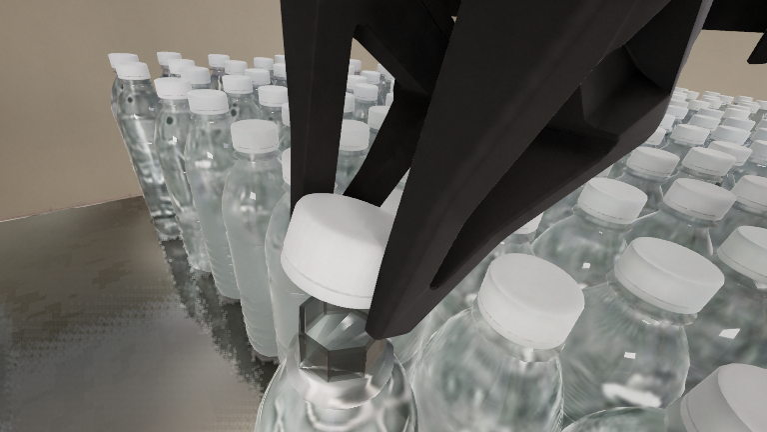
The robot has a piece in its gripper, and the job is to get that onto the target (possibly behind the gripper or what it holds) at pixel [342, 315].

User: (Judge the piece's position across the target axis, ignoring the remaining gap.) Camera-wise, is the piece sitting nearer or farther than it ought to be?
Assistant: farther
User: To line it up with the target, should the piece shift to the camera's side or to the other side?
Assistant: the camera's side
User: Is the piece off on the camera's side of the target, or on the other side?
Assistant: the other side
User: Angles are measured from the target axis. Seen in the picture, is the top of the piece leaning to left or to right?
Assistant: right
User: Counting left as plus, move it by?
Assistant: -1 mm
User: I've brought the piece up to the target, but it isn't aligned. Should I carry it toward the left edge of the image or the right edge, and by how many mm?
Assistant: The right edge, 1 mm
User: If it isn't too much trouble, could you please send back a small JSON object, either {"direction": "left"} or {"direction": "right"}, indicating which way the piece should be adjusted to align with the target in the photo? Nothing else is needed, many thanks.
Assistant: {"direction": "right"}
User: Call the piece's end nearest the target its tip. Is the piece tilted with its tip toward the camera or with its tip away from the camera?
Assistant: It's tilted 12° with its tip toward the camera.
